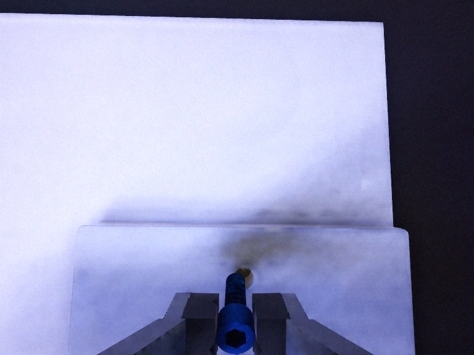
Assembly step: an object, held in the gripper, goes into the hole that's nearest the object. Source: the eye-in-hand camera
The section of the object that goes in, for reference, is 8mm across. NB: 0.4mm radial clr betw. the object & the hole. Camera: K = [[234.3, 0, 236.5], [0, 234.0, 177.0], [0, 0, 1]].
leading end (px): [235, 280]
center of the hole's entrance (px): [243, 278]
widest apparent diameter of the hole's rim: 21 px
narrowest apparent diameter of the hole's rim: 20 px
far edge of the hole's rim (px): [244, 288]
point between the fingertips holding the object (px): [235, 310]
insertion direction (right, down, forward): [-0.02, 0.09, 1.00]
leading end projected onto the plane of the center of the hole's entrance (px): [235, 277]
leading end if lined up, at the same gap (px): [243, 281]
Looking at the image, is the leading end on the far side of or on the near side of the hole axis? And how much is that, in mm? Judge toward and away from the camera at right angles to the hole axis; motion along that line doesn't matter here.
near side, 0.6 mm
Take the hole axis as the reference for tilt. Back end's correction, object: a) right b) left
a
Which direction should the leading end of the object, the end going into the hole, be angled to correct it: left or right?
left
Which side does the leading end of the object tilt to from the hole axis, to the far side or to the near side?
near side
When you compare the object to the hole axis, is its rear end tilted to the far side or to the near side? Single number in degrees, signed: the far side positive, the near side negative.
18
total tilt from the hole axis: 18°
